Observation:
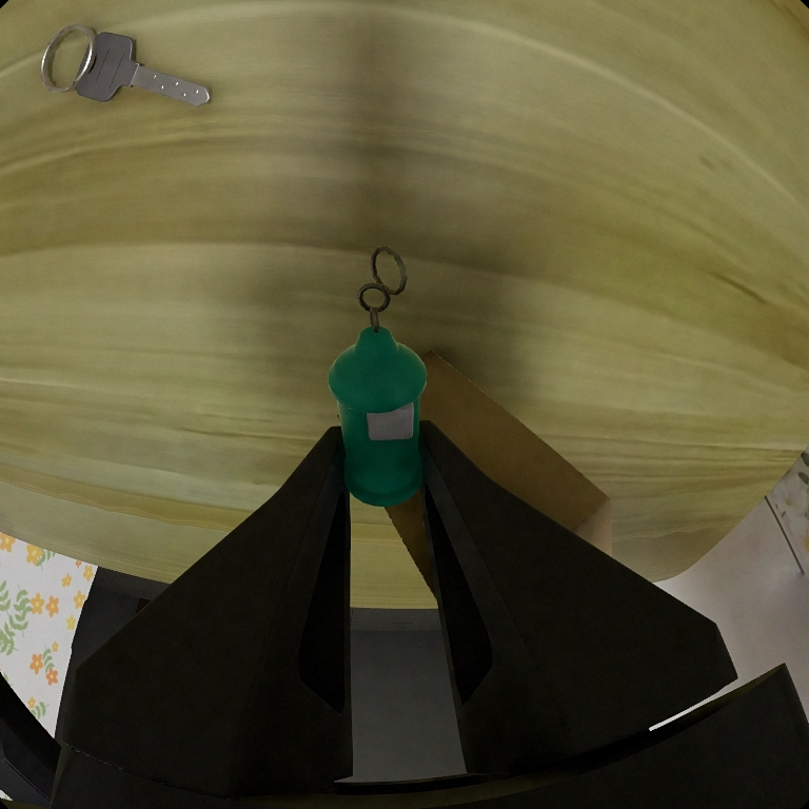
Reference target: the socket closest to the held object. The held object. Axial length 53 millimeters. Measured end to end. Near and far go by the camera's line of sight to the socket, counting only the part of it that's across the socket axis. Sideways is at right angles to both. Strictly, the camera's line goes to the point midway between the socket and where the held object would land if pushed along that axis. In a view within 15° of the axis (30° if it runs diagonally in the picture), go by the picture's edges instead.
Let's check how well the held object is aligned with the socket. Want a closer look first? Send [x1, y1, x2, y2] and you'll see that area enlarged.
[170, 180, 620, 630]
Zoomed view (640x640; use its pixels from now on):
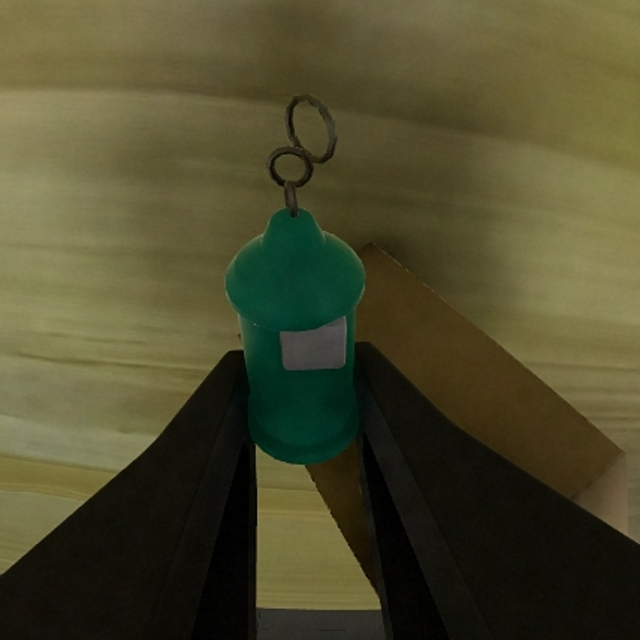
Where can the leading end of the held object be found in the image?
(303, 417)
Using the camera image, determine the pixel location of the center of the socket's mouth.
(412, 462)
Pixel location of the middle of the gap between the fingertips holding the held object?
(300, 374)
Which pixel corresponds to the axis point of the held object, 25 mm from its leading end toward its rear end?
(296, 308)
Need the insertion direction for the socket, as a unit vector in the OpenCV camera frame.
[0.43, 0.68, 0.60]
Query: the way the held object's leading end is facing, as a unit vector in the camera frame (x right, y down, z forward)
[0.00, 0.72, 0.70]
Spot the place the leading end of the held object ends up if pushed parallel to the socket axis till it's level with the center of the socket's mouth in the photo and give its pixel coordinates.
(356, 479)
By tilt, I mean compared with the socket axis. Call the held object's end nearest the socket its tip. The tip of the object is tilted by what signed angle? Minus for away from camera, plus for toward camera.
-15°
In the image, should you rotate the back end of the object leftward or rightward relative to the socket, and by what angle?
Leftward, 21°
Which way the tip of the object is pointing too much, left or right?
It points too much to the left.
